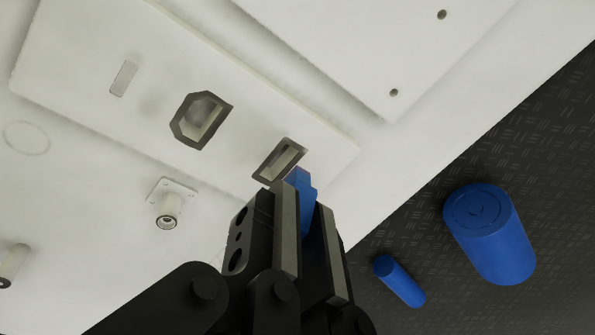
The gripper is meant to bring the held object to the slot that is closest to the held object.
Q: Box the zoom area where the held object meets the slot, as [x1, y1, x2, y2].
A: [240, 100, 350, 210]
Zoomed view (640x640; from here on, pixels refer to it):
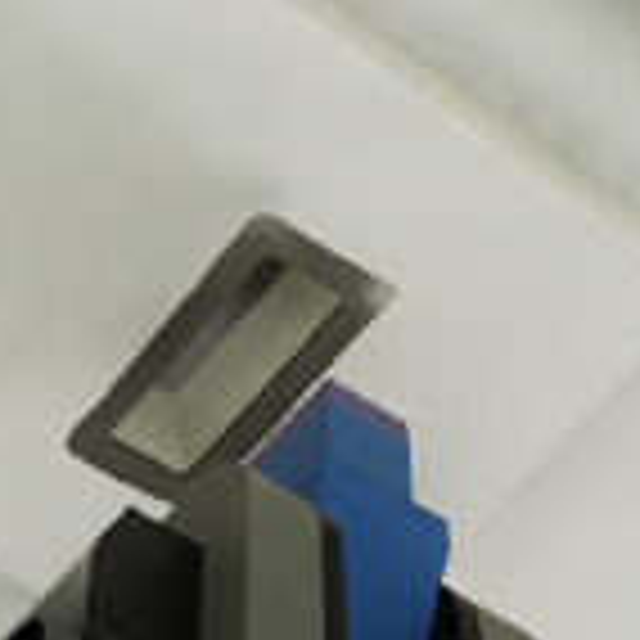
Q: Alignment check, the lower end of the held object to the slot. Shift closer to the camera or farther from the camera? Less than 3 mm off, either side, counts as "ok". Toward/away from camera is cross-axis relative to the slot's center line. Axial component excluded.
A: ok
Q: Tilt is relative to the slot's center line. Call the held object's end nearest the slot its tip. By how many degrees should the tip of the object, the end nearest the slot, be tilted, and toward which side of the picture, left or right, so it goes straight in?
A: 8° to the left
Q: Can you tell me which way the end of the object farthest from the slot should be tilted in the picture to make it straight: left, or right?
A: Right
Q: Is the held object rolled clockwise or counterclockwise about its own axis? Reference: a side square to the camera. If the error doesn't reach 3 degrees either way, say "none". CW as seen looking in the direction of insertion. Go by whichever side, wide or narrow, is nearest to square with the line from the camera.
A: clockwise
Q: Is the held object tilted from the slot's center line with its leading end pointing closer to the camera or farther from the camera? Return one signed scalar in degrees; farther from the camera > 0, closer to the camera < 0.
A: -1
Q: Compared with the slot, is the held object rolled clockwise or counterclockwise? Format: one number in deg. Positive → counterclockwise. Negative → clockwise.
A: +2
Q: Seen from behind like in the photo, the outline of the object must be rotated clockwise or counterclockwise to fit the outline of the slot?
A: clockwise
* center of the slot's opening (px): (225, 371)
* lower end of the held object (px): (283, 487)
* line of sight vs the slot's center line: 36 degrees
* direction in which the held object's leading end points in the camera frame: [-0.01, -0.62, 0.78]
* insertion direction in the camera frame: [-0.15, -0.59, 0.79]
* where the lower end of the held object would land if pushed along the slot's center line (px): (257, 360)
